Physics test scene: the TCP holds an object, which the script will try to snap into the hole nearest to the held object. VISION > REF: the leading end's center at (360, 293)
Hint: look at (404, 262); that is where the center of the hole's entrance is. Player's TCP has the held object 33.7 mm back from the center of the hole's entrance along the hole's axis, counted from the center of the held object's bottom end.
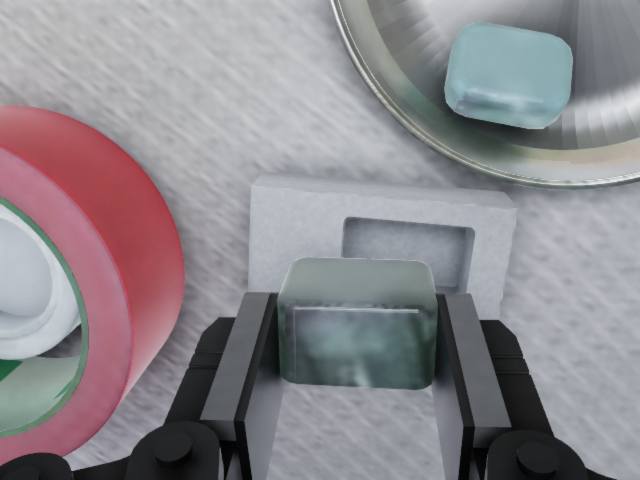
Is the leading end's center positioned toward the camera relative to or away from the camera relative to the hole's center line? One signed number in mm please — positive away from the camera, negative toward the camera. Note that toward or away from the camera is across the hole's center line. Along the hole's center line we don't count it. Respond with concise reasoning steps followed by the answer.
Leading end at (360, 293), hole at (404, 262)
Gap along the axis ≈ 33.7 mm
Pushed straight in, it lands at (363, 247)
Its miss has a component of 16.4 px toward the camera
Scale that way ≈ 3.31 px/mm
Offset = 16.4 / 3.31 = 5.0 mm
Answer: -5.0
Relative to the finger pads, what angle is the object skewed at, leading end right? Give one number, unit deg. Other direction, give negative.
+1
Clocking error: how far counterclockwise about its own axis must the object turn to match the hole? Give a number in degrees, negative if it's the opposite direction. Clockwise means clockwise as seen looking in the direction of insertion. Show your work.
Across its leading end, its midline runs from (298, 291) to (423, 296)
Matched to the hole, that would run from (298, 287) to (423, 300)
So it's rolled about 4° counterclockwise
Answer: -4
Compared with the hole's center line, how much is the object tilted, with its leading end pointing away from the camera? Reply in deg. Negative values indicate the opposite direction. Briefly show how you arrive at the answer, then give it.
If it were straight, the object would be seen about 23° from end-on
It's seen about 24° from end-on
Its back end leans 24 - 23 = 1° away from the camera, so its leading end points toward the camera
Answer: -1
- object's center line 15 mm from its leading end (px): (357, 323)
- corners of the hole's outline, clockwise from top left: (343, 216), (476, 227), (463, 307), (337, 295)
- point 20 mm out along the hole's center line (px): (408, 289)
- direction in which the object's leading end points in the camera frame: [0.10, -0.32, 0.94]
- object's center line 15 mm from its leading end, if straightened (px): (357, 322)
